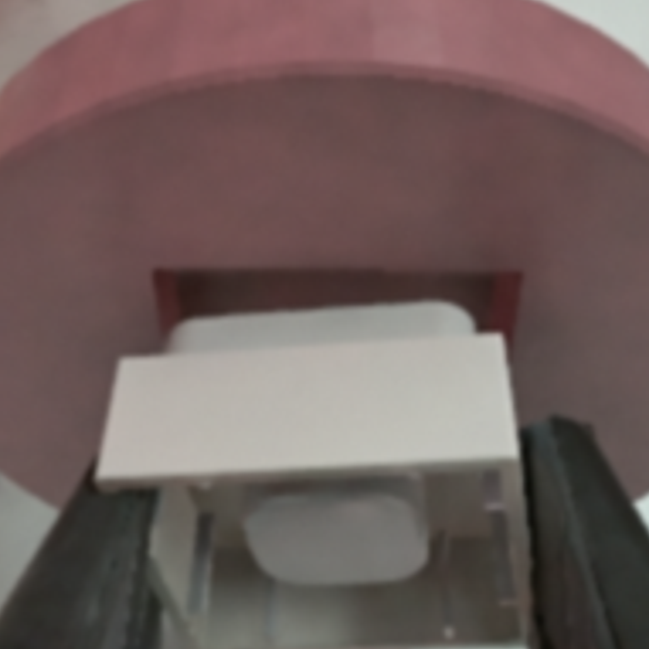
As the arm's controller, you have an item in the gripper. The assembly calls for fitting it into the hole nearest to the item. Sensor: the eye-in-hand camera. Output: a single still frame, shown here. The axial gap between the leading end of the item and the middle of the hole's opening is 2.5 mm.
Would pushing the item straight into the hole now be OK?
Not yet. Twist the item 9° clockwise, as seen from its back end. Move the item 1.5 mm to the far side. Then slide it straight in.
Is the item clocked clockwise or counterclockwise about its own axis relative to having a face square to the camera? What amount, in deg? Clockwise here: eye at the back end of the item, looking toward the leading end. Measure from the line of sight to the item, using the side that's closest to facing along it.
Counterclockwise, 9°
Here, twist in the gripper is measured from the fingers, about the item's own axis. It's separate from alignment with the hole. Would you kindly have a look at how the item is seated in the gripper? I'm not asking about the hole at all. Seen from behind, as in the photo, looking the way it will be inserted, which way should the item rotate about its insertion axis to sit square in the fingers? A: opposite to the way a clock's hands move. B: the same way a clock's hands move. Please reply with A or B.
B
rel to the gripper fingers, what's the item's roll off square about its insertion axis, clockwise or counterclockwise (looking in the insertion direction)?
counterclockwise
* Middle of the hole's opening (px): (335, 377)
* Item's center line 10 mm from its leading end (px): (335, 512)
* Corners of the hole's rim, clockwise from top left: (151, 268), (523, 270), (491, 468), (179, 465)
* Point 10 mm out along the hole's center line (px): (337, 489)
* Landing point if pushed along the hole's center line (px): (336, 367)
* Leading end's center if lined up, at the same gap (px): (336, 403)
